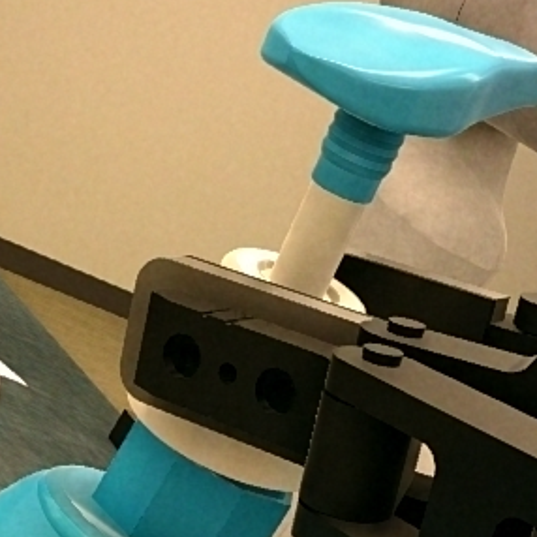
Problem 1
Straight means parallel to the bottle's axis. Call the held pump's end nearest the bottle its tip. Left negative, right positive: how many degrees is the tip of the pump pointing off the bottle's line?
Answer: 6°
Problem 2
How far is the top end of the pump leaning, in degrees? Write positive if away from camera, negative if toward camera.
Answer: -10°
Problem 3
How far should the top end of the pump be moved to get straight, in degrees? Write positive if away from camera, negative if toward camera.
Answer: +10°
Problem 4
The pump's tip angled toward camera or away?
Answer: away
